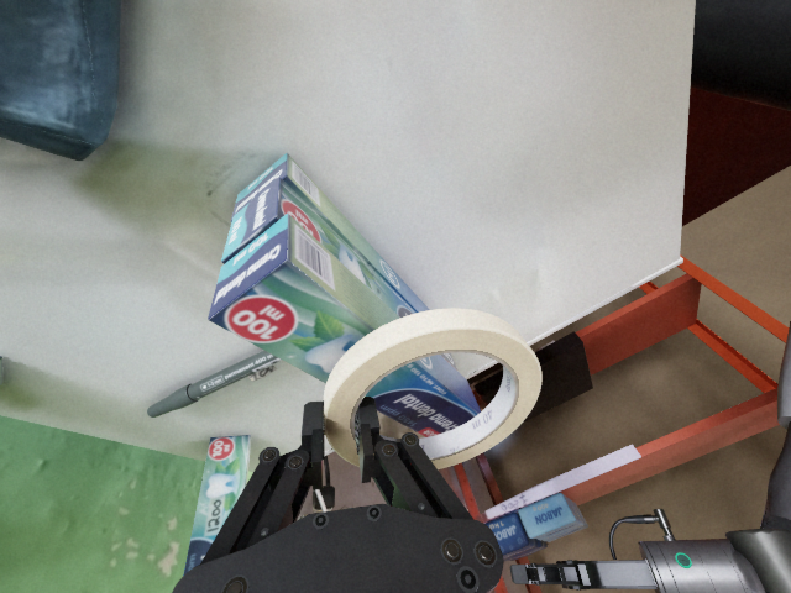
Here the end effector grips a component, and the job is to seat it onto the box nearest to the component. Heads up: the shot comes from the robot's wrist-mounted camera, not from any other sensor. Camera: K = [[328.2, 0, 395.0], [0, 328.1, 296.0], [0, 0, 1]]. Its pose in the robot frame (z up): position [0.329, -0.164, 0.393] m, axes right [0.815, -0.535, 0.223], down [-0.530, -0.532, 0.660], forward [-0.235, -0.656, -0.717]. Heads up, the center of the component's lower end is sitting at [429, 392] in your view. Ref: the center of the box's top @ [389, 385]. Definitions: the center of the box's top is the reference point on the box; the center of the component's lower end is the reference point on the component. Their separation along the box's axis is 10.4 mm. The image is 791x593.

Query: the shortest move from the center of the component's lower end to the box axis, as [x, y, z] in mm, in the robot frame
[-17.6, 6.9, 0.0]
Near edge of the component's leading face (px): [411, 313]

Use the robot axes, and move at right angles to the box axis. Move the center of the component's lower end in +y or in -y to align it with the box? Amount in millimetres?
+y, 6.9 mm

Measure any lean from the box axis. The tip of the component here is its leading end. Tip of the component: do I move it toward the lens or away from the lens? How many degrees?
Toward the lens, 8°

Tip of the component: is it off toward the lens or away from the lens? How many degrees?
Away from the lens, 8°
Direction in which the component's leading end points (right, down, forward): [-0.18, -0.55, 0.81]
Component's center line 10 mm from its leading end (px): [435, 408]

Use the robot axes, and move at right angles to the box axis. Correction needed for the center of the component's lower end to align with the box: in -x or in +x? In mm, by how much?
-x, 17.6 mm
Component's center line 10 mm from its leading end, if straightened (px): [436, 410]
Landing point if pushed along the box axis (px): [424, 374]

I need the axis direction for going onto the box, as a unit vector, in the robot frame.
[0.00, 0.00, -1.00]
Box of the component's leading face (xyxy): [323, 307, 528, 452]
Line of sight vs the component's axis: 53°

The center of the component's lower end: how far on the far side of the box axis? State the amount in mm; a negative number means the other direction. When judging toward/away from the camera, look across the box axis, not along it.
-0.5

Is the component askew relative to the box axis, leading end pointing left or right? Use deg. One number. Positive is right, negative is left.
1

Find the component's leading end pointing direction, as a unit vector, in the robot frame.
[-0.05, -0.14, -0.99]
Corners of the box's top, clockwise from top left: [204, 321], [287, 258], [485, 418], [436, 443]
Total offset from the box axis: 18.9 mm
